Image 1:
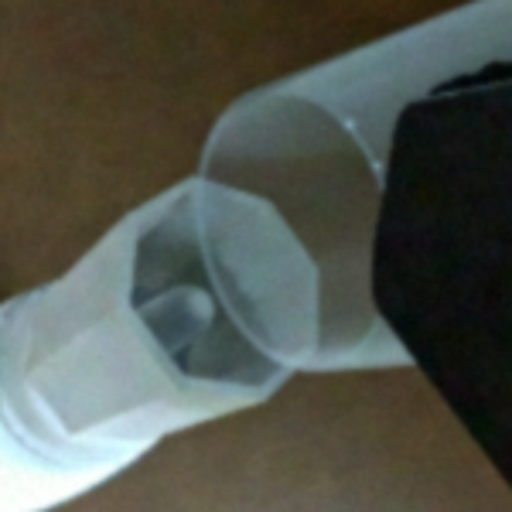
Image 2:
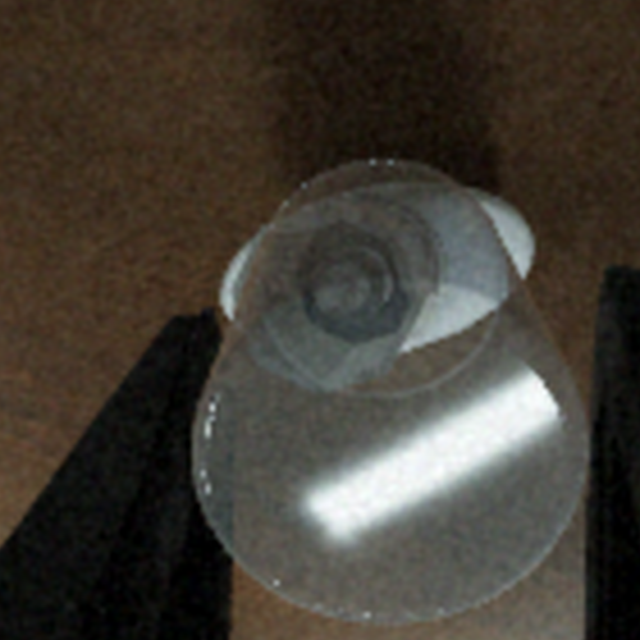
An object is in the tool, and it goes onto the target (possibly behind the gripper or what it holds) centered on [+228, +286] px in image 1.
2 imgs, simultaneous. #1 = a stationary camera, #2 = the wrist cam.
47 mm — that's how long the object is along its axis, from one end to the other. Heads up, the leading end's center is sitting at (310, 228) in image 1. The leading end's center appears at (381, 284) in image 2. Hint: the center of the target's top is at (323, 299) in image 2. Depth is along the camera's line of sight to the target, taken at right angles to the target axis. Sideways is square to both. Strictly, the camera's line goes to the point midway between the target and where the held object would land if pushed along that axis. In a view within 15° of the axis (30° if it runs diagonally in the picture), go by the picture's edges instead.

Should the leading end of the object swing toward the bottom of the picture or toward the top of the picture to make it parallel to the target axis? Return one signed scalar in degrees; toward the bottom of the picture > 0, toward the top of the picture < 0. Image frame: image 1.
+14
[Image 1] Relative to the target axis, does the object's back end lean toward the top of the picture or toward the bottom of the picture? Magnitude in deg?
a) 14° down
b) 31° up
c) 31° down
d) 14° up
a
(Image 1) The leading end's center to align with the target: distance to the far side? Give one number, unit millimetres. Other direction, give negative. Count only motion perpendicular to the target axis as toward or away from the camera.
-8.9
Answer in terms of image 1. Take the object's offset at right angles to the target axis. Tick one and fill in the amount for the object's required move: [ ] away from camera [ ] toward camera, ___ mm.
Toward camera, 8.9 mm
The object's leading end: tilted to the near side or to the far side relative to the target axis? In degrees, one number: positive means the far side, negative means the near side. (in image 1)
-4
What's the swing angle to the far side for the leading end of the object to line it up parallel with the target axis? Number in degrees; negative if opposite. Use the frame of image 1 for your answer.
+4
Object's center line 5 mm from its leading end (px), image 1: (344, 220)
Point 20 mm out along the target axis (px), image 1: (337, 219)
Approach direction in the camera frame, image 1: [-0.60, 0.27, 0.75]
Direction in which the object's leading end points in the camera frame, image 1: [-0.75, 0.09, 0.65]
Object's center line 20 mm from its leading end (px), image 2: (384, 344)
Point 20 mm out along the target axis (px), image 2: (290, 318)
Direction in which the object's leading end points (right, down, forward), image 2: [0.02, -0.25, 0.97]
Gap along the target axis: 6.5 mm
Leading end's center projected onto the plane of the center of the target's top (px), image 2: (387, 279)
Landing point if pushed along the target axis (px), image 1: (279, 248)
